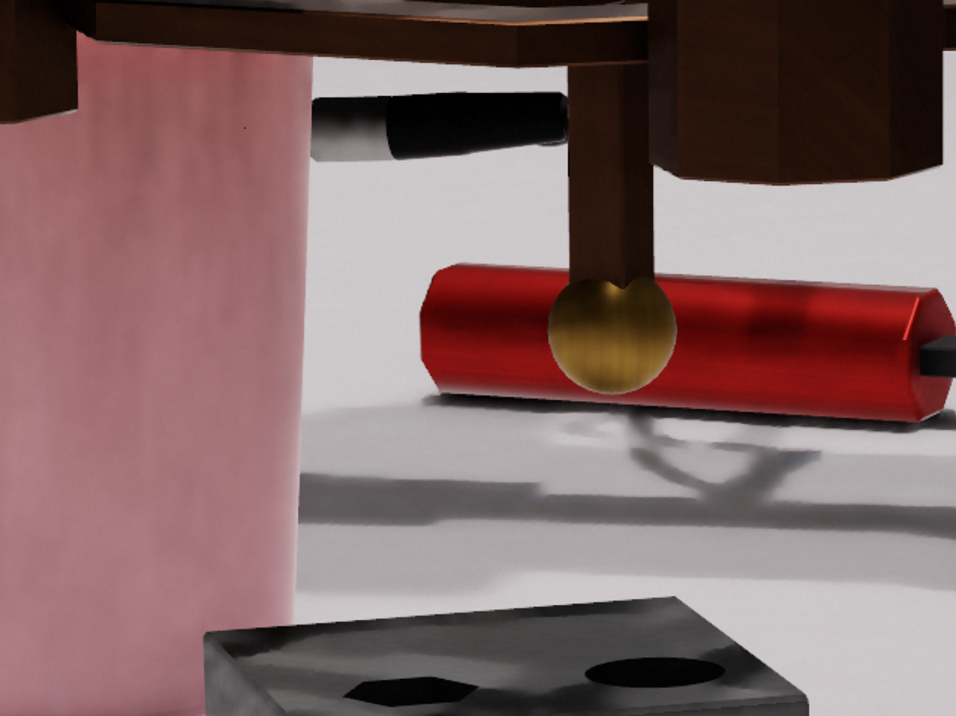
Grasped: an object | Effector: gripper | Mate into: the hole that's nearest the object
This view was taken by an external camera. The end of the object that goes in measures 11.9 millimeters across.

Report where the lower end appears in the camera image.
(612, 393)
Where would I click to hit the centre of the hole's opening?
(655, 672)
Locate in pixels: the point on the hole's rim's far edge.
(654, 657)
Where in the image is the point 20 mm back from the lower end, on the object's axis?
(610, 180)
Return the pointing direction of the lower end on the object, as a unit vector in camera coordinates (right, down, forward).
[0.01, 0.98, 0.19]
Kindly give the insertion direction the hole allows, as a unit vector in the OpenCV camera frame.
[0.03, 0.98, 0.21]
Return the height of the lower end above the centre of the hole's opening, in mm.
27
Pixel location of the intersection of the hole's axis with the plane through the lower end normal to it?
(648, 390)
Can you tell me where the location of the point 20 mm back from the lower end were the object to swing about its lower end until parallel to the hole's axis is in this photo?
(608, 181)
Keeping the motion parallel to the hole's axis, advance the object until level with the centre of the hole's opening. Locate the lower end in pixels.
(619, 675)
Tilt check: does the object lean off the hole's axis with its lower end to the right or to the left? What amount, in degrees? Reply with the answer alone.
1° left
